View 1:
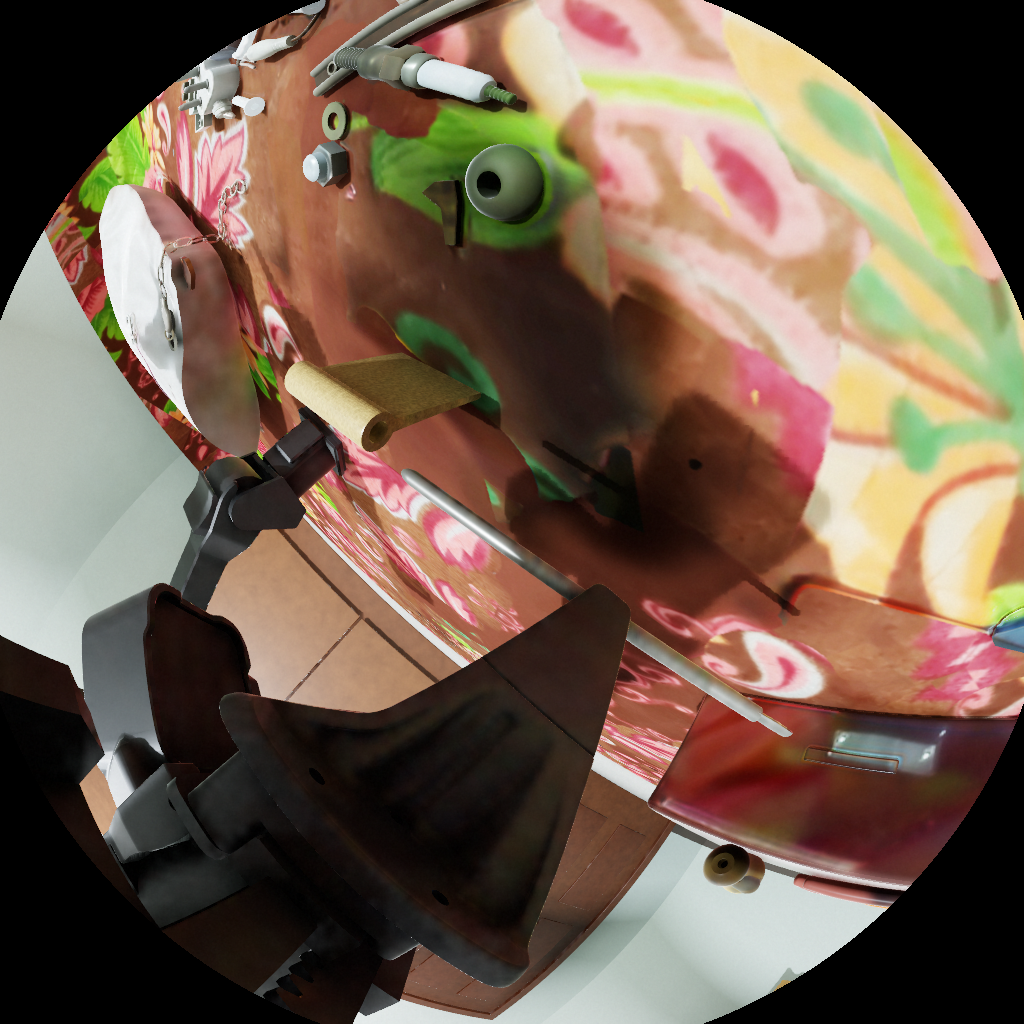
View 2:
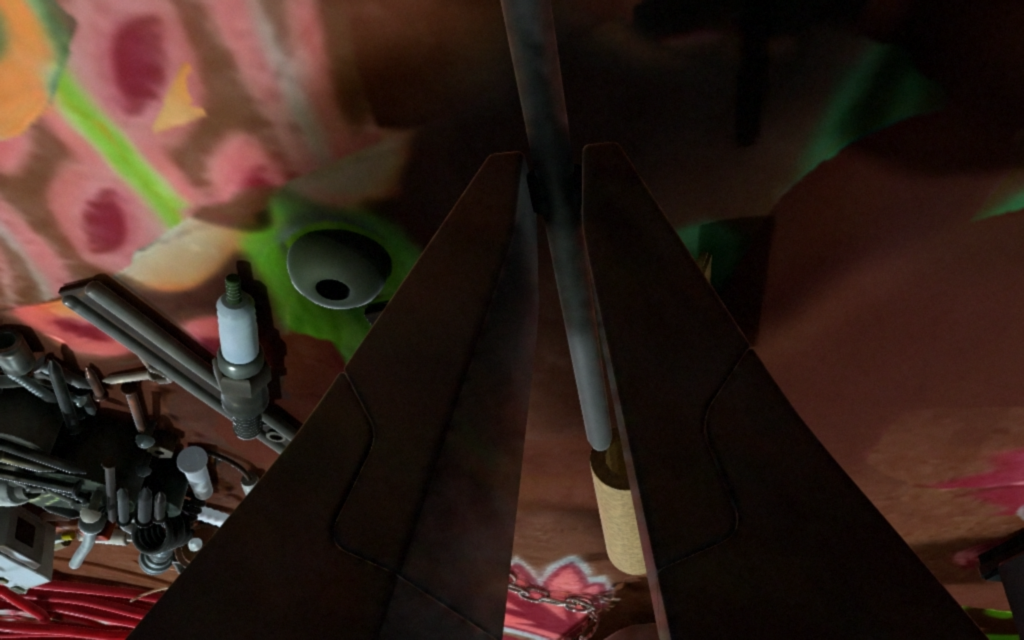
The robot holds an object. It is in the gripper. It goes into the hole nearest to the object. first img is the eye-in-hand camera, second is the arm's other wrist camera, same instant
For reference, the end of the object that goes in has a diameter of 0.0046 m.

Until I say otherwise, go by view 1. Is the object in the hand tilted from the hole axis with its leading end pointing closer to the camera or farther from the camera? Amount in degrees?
0°

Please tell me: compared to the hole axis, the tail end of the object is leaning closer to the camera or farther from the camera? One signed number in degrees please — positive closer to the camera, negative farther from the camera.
0

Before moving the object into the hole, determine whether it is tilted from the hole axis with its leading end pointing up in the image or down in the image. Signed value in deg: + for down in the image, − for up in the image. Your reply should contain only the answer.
0

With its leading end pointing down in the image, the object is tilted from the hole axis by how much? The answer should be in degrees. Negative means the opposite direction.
0
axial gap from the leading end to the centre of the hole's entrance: 21.0 mm
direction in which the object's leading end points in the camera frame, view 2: [0.17, 0.57, 0.80]
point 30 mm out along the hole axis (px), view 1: (443,477)
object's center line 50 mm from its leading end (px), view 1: (545,573)
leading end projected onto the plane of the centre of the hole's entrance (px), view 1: (358,438)
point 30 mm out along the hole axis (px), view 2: (617,384)
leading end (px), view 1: (402,470)
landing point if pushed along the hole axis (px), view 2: (608,492)
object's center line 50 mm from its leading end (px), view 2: (573,279)
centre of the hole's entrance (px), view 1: (378,432)

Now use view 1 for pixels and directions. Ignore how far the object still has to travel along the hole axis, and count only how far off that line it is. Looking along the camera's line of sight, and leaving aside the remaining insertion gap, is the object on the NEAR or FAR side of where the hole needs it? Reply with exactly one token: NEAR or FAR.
NEAR

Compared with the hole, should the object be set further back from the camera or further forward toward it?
Further back
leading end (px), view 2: (601,446)
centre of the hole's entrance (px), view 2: (625,457)

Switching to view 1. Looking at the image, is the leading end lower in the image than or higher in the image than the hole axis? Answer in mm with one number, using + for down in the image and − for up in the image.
+5.4

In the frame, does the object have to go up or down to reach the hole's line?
It has to go up in the frame.
